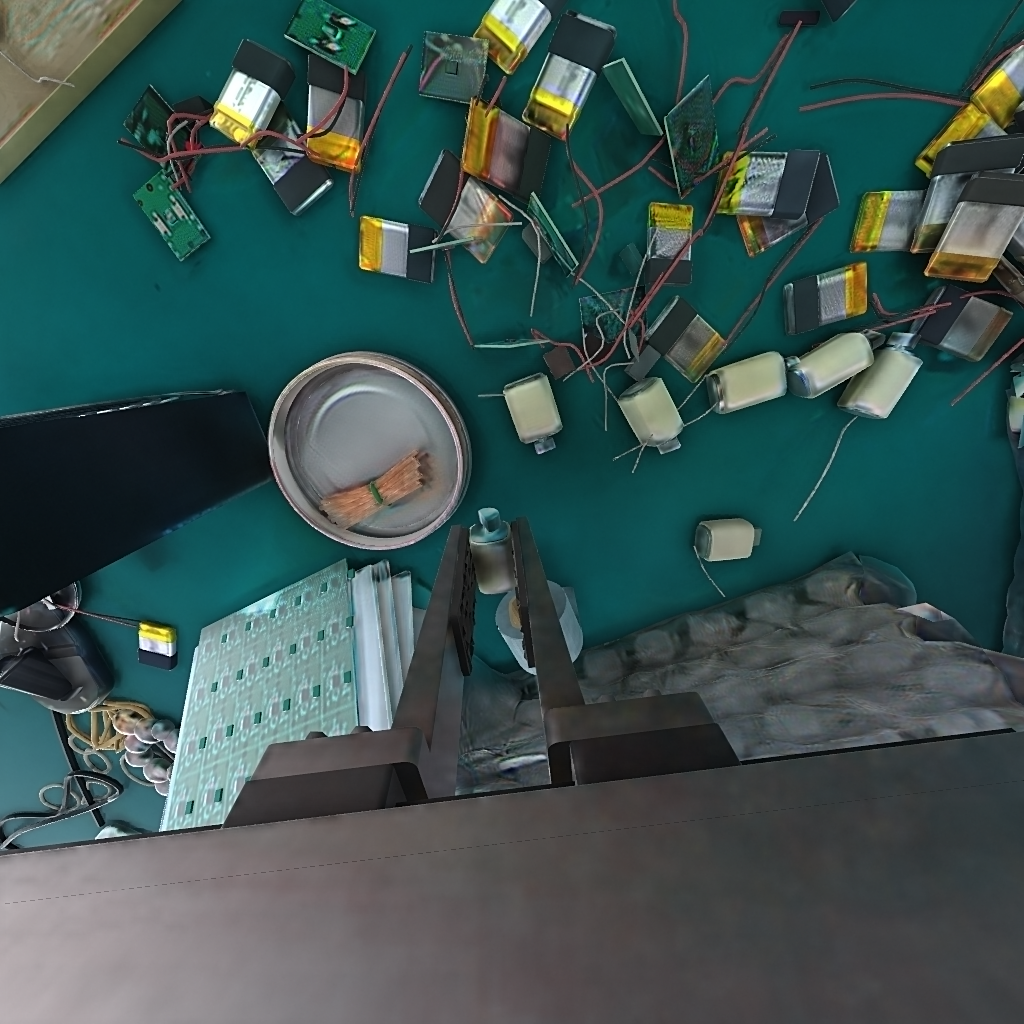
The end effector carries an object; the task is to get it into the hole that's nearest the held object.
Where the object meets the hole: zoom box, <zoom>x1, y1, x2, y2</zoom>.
<zoom>370, 460, 610, 700</zoom>
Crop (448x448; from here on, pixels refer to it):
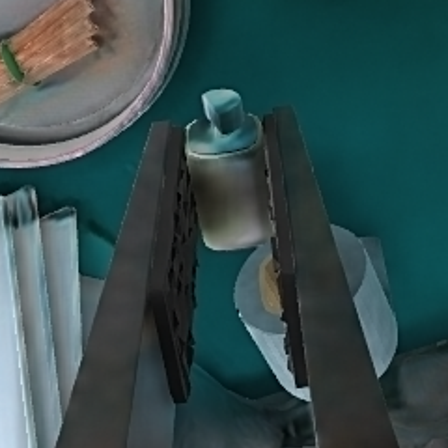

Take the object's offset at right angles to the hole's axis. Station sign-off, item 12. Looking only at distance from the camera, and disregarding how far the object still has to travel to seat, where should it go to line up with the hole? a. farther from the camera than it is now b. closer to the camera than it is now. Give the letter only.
a

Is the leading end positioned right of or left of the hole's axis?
left

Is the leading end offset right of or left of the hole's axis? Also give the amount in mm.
left, 7 mm

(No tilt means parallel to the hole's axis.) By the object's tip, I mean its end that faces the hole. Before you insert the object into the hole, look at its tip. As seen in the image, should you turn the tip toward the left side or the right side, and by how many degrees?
The right side, 15 degrees

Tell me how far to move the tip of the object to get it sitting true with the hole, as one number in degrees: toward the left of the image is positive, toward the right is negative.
-15°
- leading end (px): (239, 230)
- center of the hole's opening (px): (299, 274)
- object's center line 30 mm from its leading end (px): (219, 112)
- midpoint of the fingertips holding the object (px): (230, 165)
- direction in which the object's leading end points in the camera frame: [0.11, 0.85, 0.52]
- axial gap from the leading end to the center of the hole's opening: 22 mm
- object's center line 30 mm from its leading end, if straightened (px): (180, 123)
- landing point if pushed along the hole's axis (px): (275, 294)
